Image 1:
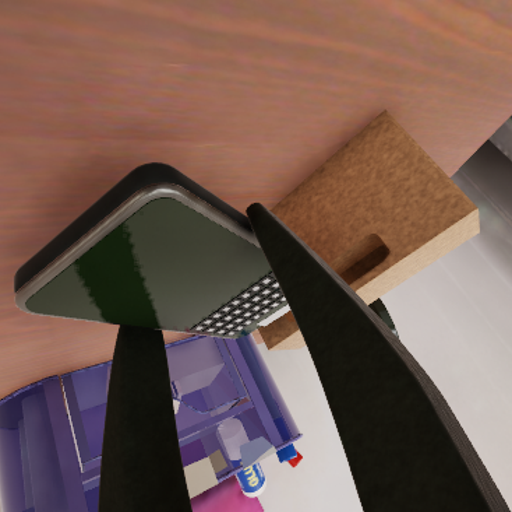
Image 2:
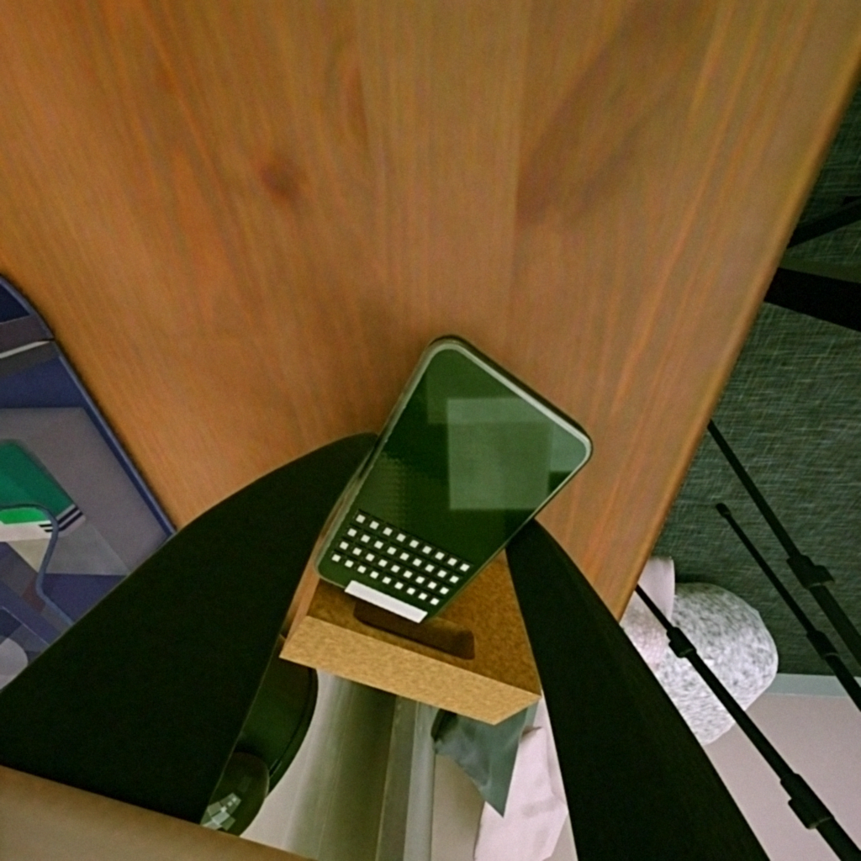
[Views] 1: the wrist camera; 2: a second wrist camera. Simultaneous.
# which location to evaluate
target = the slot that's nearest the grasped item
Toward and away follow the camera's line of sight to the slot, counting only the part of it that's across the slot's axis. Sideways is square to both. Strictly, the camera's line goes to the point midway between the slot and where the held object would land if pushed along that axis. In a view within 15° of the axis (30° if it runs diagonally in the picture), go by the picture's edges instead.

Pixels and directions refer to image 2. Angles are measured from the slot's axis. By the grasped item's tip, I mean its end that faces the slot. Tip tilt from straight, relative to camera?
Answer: 5° toward the camera.

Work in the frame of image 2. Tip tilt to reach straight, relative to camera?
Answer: 5° away from the camera.

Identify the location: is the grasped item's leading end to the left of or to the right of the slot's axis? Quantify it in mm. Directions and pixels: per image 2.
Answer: 23 mm left

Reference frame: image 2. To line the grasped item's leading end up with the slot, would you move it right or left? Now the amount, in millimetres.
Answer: 23 mm right

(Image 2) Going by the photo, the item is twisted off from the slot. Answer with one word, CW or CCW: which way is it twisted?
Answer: CW

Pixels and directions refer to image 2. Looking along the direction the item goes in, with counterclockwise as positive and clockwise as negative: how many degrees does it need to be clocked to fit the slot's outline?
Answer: 3°

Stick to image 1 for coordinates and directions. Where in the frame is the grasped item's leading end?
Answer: [280, 304]

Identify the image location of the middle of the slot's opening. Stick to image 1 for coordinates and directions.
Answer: [330, 280]

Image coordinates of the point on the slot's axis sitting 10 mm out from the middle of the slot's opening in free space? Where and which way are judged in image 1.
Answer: [322, 277]

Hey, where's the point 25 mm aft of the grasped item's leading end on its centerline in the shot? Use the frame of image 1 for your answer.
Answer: [249, 295]

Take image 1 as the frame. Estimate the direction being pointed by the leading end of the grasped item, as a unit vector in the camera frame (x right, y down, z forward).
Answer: [0.58, 0.21, 0.78]

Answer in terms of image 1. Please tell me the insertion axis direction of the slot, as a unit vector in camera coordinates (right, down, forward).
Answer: [0.54, 0.13, 0.83]

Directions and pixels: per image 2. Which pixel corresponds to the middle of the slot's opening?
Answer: [417, 625]

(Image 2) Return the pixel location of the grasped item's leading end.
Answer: [373, 591]

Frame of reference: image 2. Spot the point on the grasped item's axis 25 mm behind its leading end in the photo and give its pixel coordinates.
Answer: [400, 553]

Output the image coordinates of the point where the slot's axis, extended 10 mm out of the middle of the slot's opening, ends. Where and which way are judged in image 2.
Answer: [428, 614]

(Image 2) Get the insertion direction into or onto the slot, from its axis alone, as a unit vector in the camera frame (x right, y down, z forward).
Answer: [-0.47, 0.72, 0.50]

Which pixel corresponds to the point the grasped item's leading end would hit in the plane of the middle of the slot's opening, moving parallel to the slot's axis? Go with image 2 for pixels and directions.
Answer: [365, 602]

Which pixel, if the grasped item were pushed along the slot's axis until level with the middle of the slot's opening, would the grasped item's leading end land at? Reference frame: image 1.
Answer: [288, 306]
